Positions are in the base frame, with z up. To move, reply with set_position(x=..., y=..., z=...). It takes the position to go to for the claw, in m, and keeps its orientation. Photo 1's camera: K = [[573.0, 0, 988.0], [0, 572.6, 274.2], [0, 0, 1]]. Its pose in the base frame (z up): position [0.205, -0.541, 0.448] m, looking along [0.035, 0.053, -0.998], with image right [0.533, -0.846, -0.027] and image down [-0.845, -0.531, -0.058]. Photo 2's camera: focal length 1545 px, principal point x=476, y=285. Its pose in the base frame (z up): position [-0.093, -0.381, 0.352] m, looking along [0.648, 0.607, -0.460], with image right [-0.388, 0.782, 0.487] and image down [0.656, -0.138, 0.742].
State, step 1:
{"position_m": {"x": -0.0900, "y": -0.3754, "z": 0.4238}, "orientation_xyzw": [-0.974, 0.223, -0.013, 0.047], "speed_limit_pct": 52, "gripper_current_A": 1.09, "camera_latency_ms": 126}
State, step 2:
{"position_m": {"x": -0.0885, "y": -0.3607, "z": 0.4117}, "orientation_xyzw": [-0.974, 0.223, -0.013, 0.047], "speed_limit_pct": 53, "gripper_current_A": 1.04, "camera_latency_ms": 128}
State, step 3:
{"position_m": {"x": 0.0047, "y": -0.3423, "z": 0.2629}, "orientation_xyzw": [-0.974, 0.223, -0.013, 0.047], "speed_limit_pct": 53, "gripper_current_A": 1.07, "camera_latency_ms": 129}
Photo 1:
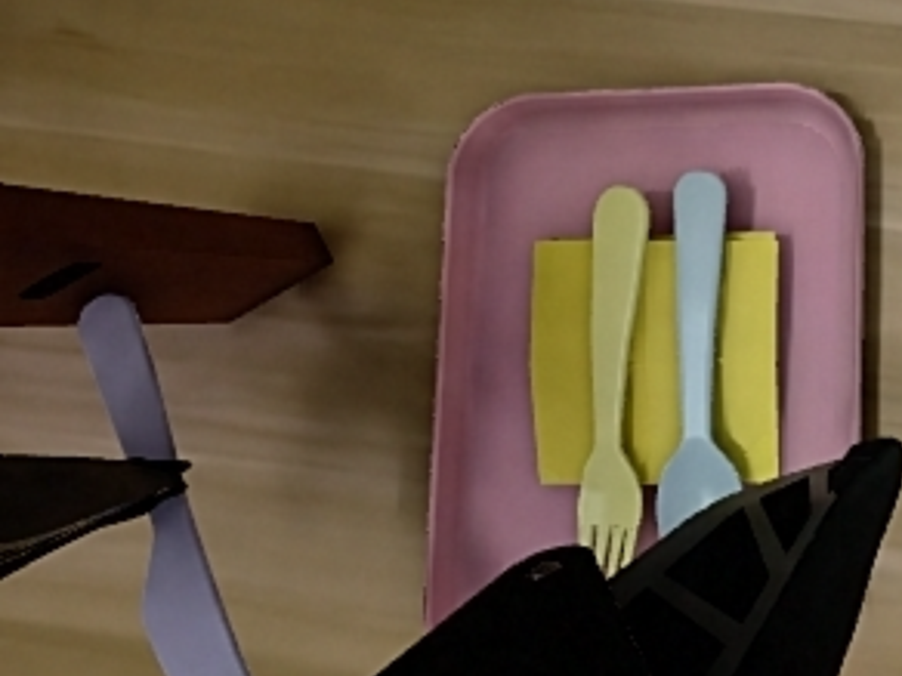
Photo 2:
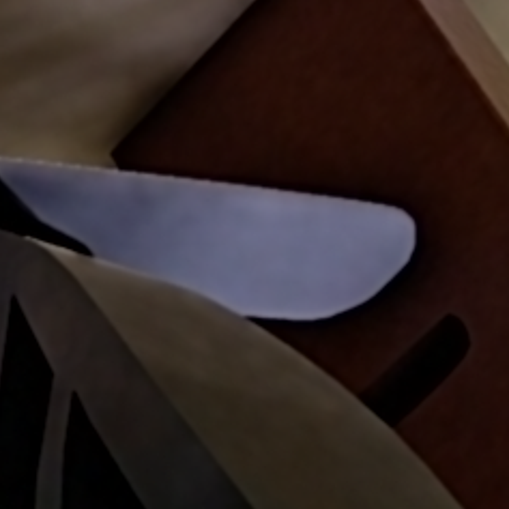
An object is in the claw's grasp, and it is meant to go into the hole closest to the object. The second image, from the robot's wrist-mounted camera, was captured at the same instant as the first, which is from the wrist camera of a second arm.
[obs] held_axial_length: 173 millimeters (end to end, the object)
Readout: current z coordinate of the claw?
0.2629 m
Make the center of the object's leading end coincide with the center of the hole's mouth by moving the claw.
set_position(x=0.0125, y=-0.3437, z=0.2751)
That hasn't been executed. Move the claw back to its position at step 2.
set_position(x=-0.0885, y=-0.3607, z=0.4117)
